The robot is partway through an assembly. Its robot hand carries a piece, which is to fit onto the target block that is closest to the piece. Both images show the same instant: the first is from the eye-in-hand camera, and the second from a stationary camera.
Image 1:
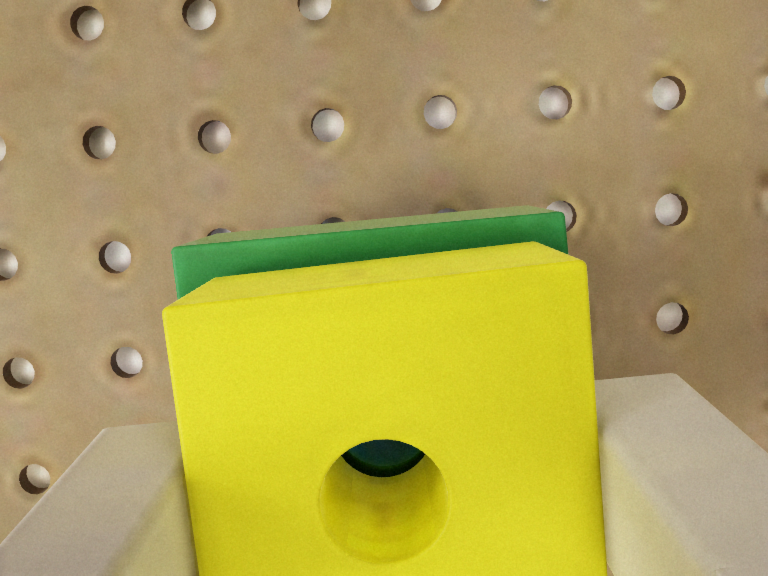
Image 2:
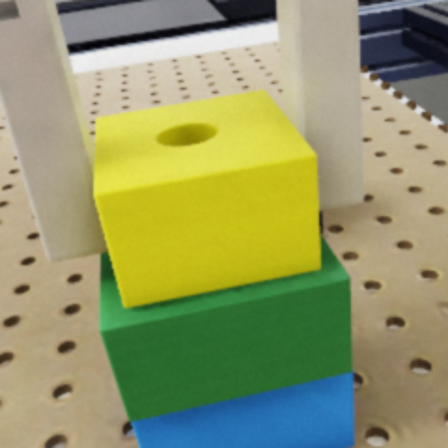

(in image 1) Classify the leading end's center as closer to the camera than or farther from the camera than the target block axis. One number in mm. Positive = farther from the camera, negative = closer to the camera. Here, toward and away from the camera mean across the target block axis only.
0.0
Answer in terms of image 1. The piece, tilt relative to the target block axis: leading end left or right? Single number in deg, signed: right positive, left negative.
-1
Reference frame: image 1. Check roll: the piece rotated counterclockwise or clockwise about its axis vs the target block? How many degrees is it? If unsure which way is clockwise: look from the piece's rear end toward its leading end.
counterclockwise, 1°
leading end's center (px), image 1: (392, 428)
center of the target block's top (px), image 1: (390, 426)
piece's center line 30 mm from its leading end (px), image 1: (397, 502)
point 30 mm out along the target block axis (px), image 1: (391, 499)
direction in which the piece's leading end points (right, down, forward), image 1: [-0.01, -0.13, 0.99]
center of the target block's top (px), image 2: (208, 240)
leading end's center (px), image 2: (209, 237)
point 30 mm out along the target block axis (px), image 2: (190, 137)
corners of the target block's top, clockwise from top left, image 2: (99, 212), (287, 176), (351, 278), (96, 331)
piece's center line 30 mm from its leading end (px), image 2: (193, 133)
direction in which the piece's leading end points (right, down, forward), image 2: [0.10, 0.82, 0.56]
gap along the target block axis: 0.9 mm
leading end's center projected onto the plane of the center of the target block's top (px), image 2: (210, 240)
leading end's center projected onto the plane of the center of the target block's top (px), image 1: (392, 426)
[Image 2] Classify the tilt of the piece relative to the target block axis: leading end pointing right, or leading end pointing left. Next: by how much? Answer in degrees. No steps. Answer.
left, 1°
